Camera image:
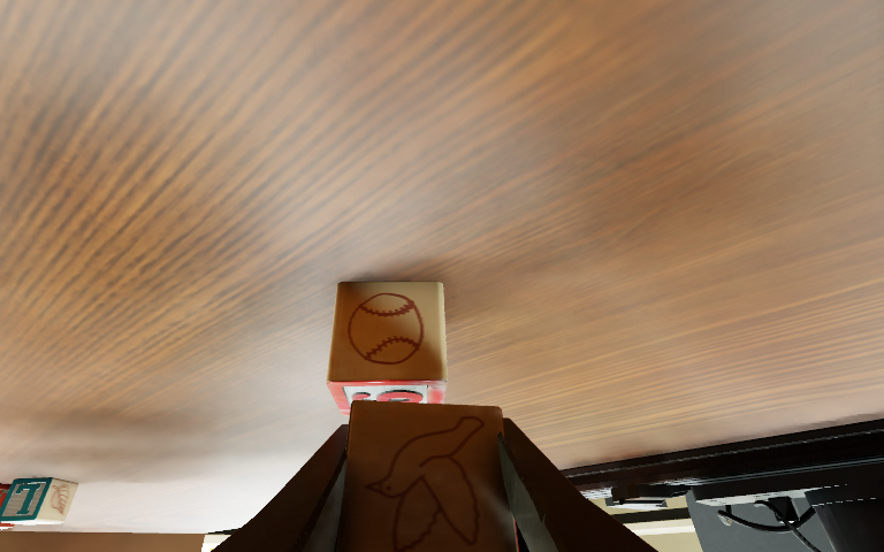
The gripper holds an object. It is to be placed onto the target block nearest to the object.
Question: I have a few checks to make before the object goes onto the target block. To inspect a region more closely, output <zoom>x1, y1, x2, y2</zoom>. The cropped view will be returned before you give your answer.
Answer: <zoom>260, 182, 630, 552</zoom>
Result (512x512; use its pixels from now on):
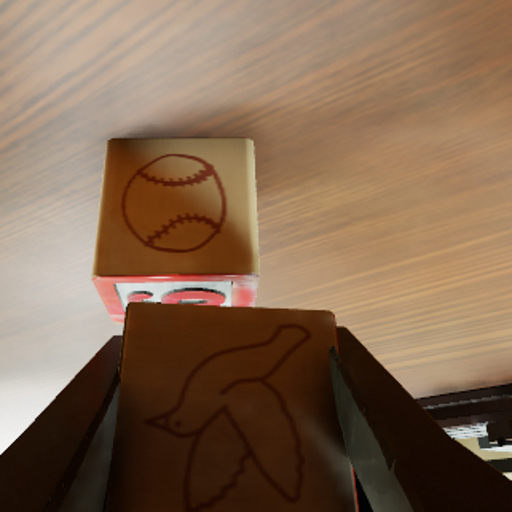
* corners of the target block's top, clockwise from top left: x=87, y=277, x=261, y=274, x=252, y=321, x=112, y=325
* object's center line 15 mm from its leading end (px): x=220, y=440
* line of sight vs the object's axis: 69.1°
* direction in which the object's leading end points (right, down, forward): [-0.03, -0.76, 0.65]
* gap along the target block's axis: 1.14 cm
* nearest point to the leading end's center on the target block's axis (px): x=178, y=363
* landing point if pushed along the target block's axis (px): x=220, y=273

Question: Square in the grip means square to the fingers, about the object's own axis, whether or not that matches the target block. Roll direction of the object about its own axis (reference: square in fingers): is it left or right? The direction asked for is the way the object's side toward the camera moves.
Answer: right

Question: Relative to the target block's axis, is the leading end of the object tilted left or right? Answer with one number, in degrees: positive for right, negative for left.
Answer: 1.2

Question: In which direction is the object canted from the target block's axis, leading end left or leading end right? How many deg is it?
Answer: 1.2° right

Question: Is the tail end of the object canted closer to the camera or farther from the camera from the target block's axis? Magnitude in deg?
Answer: 6.7° closer

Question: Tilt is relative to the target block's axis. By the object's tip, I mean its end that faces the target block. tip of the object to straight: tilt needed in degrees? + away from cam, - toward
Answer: -6.7°

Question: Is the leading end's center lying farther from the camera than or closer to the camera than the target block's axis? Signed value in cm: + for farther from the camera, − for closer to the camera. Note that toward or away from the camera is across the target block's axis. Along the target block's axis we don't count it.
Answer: -1.60

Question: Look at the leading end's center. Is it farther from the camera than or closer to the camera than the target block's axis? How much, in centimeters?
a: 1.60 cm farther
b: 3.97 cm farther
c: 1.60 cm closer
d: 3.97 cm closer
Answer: c

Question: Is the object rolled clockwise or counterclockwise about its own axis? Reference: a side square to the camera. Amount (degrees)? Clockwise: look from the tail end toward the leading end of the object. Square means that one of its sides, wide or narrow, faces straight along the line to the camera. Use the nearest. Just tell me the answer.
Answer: 6.9° clockwise

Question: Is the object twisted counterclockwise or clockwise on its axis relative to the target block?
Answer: clockwise
